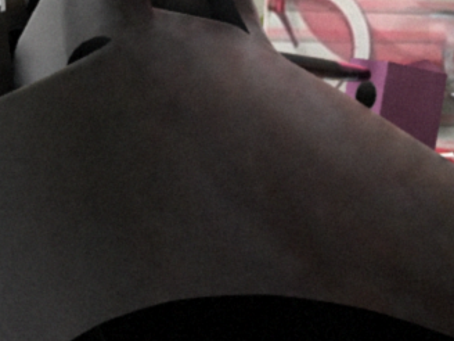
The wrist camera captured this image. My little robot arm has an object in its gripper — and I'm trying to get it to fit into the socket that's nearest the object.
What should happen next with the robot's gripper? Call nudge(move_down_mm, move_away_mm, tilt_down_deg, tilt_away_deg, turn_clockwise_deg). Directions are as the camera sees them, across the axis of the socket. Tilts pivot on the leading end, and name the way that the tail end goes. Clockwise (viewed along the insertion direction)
nudge(9.5, -0.9, -2, 4, 0)
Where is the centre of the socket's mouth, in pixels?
(365, 95)
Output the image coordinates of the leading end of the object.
(367, 75)
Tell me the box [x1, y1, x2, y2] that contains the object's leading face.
[361, 67, 372, 82]
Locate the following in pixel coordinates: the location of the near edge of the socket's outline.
(375, 97)
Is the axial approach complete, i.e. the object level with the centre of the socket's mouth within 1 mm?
Yes
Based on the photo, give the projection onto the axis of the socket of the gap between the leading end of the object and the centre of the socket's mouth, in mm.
1 mm
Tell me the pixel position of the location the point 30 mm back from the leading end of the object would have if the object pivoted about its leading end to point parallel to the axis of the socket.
(317, 65)
